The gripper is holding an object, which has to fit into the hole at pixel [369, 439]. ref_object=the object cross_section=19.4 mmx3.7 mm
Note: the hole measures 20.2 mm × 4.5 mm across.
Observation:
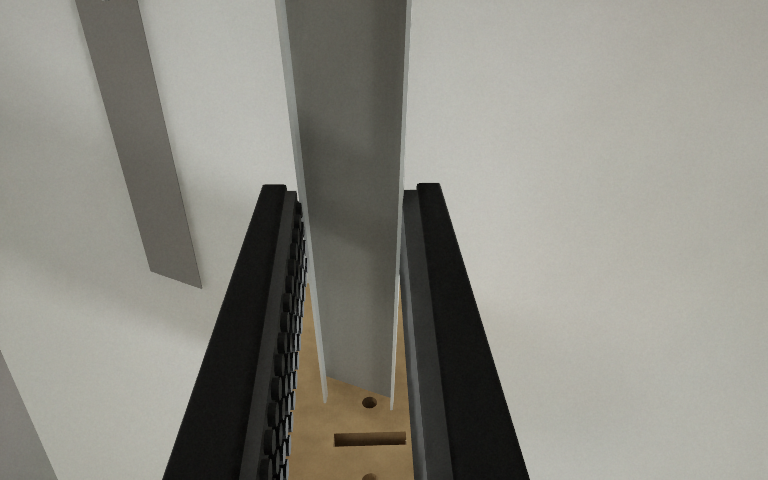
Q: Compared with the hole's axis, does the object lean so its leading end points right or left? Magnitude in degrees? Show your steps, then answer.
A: Leading end at (358, 400)
50 mm back along its center line: (354, 288)
If it were straight, that would be at (352, 252)
The difference has a component of 1.6 px right
At about 4.38 px/mm, that's 1.6 / 4.38 = 0.4 mm
Its tail end leans asin(0.4 / 50) = 0° that way
=> 0°

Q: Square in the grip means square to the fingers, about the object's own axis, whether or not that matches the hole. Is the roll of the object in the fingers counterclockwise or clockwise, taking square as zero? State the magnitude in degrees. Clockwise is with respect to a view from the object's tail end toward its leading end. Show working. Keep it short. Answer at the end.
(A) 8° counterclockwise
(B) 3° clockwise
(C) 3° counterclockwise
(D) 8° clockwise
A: Across its leading end, its midline runs from (324, 397) to (393, 404)
Square in the fingers, that would run from (324, 401) to (393, 400)
So it's rolled about 8° clockwise
=> D

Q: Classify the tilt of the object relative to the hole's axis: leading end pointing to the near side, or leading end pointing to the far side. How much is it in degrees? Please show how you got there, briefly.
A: Leading end at (358, 400)
50 mm back along its center line: (354, 288)
If it were straight, that would be at (352, 252)
The difference has a component of 30.0 px to the near side
At about 2.53 px/mm, that's 30.0 / 2.53 = 11.9 mm
Its tail end leans asin(11.9 / 50) = 14° that way, so its leading end points to the far side
=> 14° to the far side

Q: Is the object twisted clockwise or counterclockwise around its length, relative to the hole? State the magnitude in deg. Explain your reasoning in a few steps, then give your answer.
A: Across its leading end, its midline runs from (324, 397) to (393, 404)
Matched to the hole, that would run from (324, 401) to (393, 400)
So it's rolled about 8° clockwise
=> 8° clockwise

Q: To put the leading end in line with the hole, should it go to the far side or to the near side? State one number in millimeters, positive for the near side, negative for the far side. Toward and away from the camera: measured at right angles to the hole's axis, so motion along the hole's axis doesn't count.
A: 7.1
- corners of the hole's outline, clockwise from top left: (334, 433), (405, 431), (406, 444), (333, 446)
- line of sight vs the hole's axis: 39°
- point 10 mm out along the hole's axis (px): (369, 414)
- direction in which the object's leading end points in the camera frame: [-0.01, 0.69, 0.72]
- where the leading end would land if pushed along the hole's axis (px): (359, 419)
